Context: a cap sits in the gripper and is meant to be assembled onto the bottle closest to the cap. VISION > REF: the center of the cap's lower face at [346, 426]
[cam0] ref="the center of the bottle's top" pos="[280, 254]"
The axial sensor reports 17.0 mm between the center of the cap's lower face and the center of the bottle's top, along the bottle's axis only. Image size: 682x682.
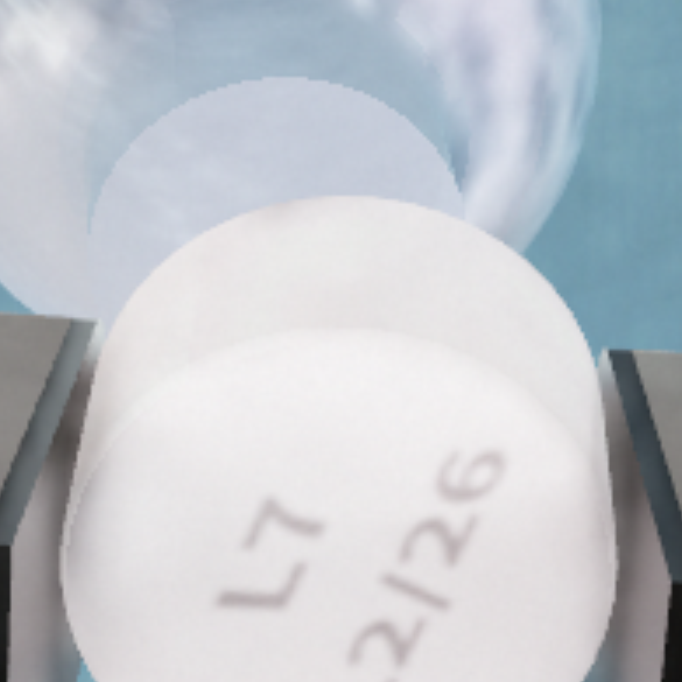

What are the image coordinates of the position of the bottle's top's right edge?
[469, 222]
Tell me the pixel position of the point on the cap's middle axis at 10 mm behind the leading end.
[343, 511]
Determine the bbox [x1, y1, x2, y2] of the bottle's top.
[91, 81, 466, 417]
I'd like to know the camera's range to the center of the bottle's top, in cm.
16.7 cm
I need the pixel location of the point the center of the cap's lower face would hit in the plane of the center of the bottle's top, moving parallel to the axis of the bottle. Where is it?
[324, 301]
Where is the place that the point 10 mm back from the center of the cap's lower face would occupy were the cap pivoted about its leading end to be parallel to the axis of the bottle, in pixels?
[362, 511]
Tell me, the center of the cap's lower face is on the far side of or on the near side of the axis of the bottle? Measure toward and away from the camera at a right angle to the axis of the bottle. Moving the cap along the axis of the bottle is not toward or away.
Far side
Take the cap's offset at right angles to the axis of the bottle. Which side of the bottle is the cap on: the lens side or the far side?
the far side
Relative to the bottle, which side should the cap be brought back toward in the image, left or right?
Left
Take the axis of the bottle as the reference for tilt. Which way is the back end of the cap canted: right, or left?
It's canted left.
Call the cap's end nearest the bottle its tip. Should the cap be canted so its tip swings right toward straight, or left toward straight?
Left
